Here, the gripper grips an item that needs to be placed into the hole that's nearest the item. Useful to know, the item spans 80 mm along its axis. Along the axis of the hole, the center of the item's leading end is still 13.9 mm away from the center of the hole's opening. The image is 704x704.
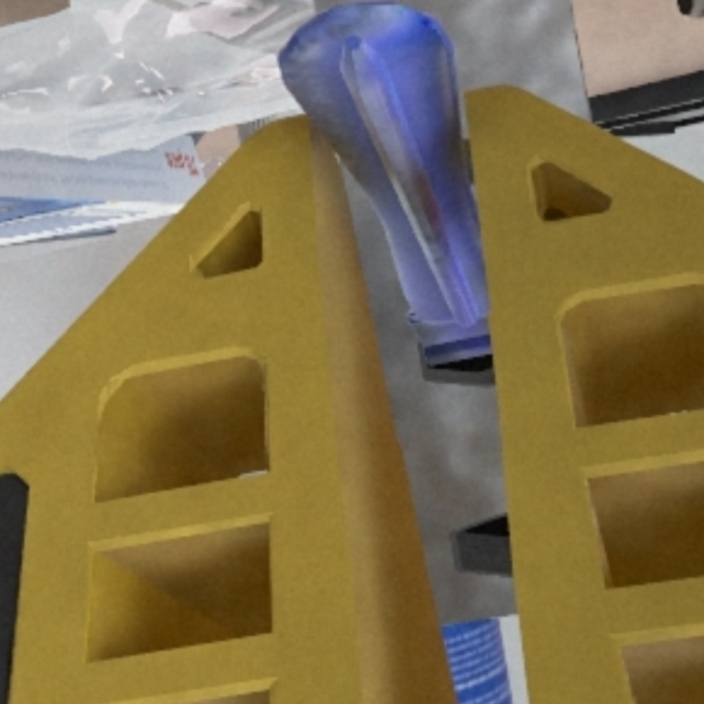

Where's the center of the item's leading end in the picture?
(480,341)
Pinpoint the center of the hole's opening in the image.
(487,353)
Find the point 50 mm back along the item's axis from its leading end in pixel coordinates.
(415,186)
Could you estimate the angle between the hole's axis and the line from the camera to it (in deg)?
3°
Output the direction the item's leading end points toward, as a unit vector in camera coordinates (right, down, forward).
[0.22, 0.29, 0.93]
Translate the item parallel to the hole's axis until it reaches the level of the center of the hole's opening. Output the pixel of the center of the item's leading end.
(475,339)
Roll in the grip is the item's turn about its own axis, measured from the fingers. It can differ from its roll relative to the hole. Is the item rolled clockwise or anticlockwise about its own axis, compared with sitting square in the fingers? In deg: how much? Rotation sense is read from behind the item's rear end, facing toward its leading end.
Anticlockwise, 1°
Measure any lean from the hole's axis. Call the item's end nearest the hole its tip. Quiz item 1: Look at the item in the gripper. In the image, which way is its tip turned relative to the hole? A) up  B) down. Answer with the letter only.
B
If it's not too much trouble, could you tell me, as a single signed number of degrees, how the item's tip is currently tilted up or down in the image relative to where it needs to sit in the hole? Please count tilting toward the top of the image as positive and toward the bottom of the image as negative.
-15°
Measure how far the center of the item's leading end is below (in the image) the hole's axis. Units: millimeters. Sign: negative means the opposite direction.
-1.5
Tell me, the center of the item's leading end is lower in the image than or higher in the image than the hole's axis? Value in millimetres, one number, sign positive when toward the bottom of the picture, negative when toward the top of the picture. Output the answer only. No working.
-1.5
